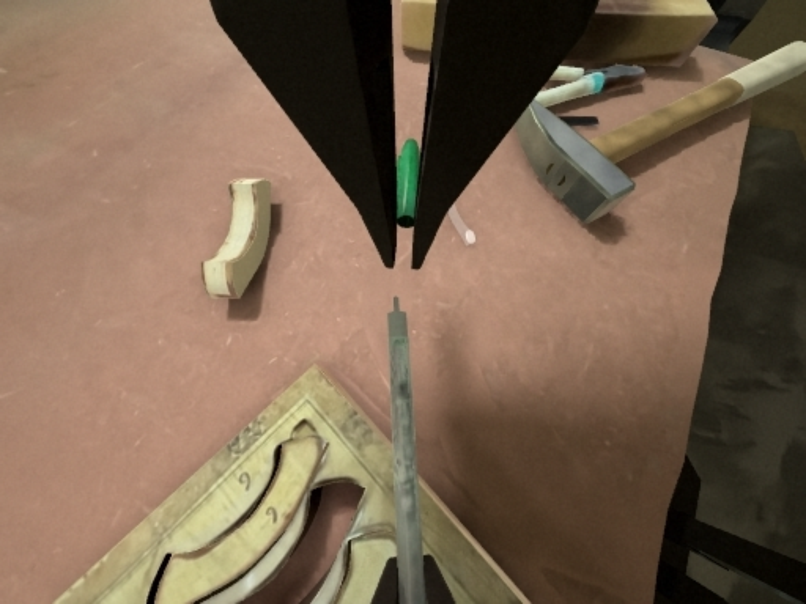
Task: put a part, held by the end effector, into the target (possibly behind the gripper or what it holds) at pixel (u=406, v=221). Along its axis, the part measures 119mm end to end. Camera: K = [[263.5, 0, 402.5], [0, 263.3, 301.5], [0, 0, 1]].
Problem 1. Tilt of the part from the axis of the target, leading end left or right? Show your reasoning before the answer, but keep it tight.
Leading end at [395, 296]
50 mm back along its center line: [403, 440]
If it were straight, that would be at [385, 440]
The difference has a component of 18.3 px right
At about 3.11 px/mm, that's 18.3 / 3.11 = 5.9 mm
Its back end leans asin(5.9 / 50) = 7° that way, so its leading end points left
So: left
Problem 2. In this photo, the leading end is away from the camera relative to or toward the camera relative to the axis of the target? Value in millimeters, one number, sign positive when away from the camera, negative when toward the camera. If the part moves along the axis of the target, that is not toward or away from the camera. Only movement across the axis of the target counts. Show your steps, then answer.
Leading end at [395, 296], target at [406, 221]
Gap along the axis ≈ 33.8 mm
Pushed straight in, it lands at [401, 223]
Its miss has a component of 2.5 px away from the camera
Scale that way ≈ 1.47 px/mm
Offset = 2.5 / 1.47 = 1.7 mm
So: 1.7
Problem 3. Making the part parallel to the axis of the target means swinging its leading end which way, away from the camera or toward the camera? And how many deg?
0°
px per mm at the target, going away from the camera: 1.5
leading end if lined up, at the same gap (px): [401, 295]
